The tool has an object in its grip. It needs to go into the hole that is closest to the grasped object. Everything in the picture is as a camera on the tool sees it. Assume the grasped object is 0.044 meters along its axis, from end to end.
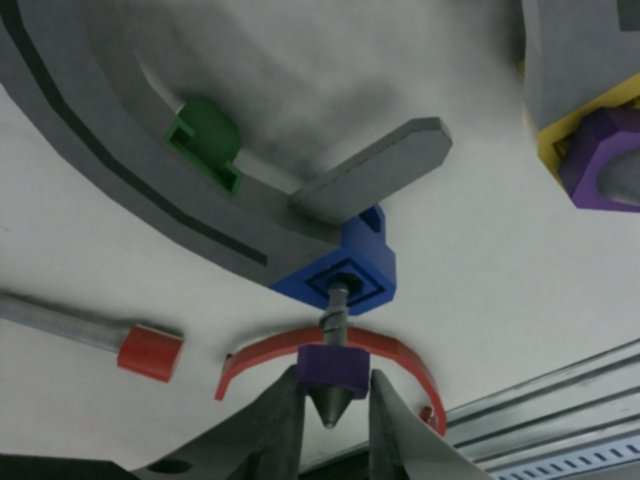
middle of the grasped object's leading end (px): (338, 285)
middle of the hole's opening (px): (344, 286)
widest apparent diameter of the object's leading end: 19 px
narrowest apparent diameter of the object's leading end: 7 px
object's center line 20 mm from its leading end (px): (334, 344)
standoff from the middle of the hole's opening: 1.9 mm
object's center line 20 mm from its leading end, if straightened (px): (334, 336)
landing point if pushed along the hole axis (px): (339, 280)

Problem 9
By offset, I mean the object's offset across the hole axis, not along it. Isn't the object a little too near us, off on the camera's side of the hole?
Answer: Yes

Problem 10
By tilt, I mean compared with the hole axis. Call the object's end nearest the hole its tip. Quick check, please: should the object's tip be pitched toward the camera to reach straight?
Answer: No

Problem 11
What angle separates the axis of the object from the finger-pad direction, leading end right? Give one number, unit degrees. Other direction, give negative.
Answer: 2
